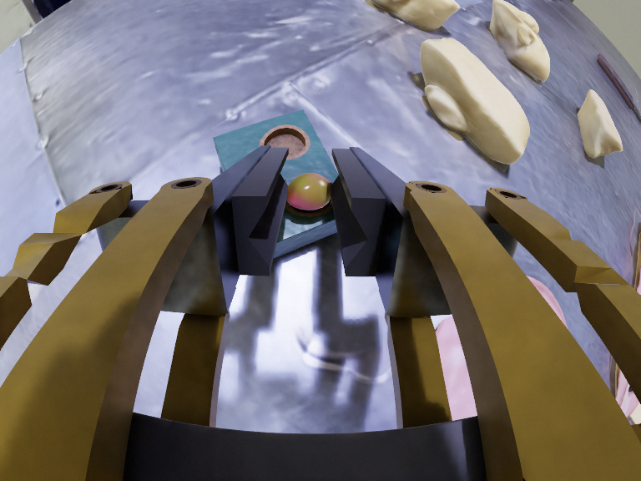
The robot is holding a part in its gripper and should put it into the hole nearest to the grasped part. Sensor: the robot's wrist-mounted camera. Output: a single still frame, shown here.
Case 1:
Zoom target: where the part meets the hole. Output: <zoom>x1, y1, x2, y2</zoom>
<zoom>240, 130, 350, 240</zoom>
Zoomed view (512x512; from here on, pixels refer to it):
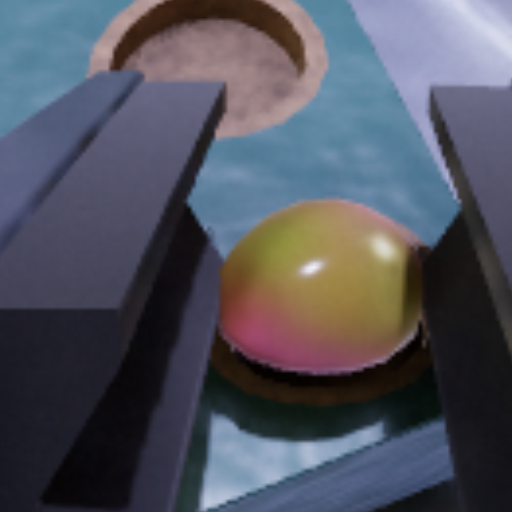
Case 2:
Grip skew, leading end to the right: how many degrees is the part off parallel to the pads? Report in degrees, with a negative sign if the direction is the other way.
-15
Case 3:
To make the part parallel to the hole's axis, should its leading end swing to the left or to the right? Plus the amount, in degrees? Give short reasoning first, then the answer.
Leading end at (313, 303)
10 mm back along its center line: (343, 252)
If it were straight, that would be at (326, 256)
The difference has a component of 15.6 px to the right
At about 11.45 px/mm, that's 15.6 / 11.45 = 1.4 mm
Its back end leans asin(1.4 / 10) = 8° that way, so its leading end points to the left
Final answer: right, 8°
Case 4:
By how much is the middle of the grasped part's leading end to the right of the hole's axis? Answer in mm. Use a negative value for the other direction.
-1.6
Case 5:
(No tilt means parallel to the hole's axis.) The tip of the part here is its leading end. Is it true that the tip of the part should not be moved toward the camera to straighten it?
Yes
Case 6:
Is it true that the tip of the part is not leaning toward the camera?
No
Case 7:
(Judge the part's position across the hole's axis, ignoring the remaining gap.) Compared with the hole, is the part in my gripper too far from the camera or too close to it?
It's too close to the camera.
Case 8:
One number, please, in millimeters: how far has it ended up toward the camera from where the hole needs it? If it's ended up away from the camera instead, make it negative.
+5.0 mm
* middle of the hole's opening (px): (329, 309)
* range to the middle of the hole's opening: 14.5 cm
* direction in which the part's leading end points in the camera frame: [-0.30, 0.32, 0.90]
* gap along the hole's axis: 11.0 mm
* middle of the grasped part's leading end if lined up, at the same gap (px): (342, 262)
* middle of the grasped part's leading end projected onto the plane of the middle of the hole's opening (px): (301, 348)
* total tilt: 10°
